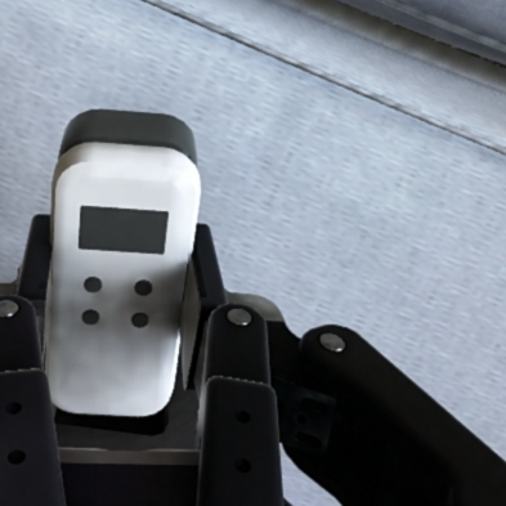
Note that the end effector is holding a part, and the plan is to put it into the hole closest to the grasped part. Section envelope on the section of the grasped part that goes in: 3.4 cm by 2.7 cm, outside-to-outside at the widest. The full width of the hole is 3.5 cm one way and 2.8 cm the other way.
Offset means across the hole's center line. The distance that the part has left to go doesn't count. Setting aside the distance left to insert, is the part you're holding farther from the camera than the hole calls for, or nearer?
Nearer
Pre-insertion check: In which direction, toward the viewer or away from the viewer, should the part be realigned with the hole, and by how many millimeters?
Away from the viewer, 3 mm
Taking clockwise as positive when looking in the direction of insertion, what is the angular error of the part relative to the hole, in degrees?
-5°
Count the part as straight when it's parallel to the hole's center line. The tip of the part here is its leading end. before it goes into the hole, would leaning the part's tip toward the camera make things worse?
yes
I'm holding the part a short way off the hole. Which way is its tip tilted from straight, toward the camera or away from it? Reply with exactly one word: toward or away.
toward
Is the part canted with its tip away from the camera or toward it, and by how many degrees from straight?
Tip toward the camera, 5°
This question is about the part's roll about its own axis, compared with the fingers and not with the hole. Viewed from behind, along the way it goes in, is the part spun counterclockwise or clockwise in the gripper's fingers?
clockwise
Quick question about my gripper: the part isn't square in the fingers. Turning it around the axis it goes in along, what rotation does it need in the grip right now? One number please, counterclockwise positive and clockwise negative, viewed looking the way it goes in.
3°
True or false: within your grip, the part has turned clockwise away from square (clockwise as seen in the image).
True
